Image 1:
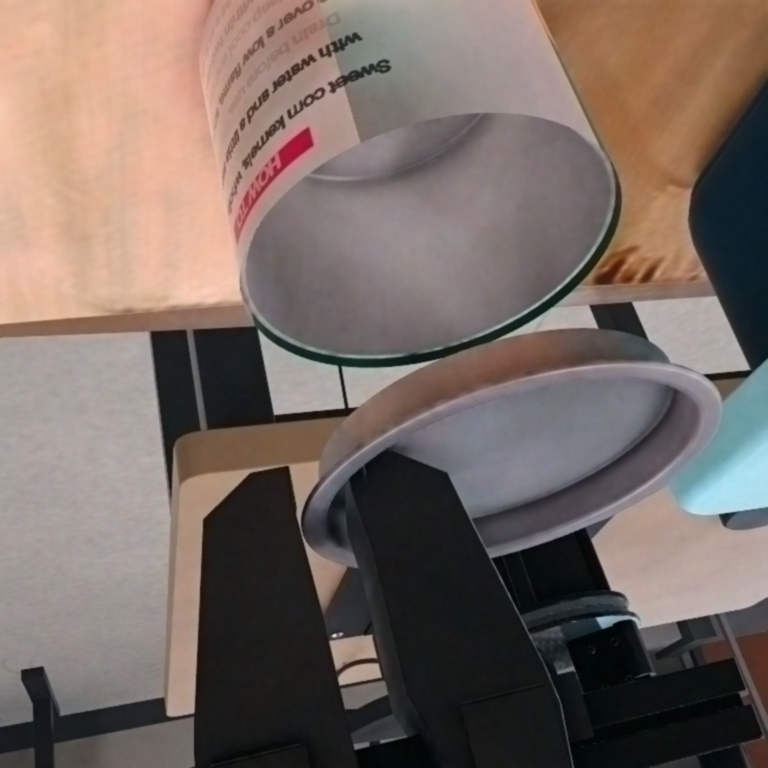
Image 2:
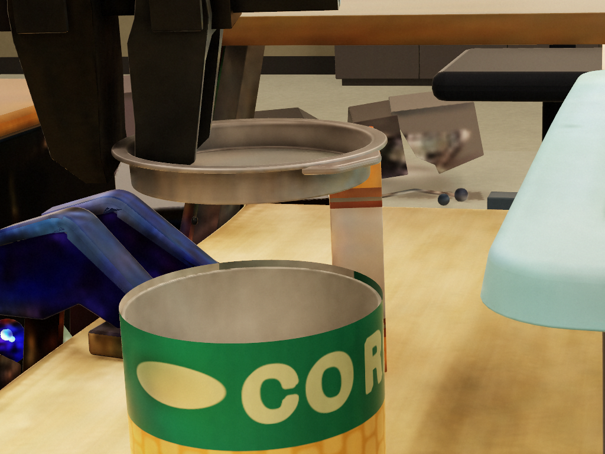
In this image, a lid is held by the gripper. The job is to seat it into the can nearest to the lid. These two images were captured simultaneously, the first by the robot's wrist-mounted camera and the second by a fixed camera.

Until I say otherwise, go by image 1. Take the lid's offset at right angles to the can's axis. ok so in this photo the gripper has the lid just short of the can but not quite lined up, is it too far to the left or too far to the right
too far to the right

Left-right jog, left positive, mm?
0.7 mm

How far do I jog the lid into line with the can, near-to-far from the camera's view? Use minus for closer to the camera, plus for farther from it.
-4.9 mm
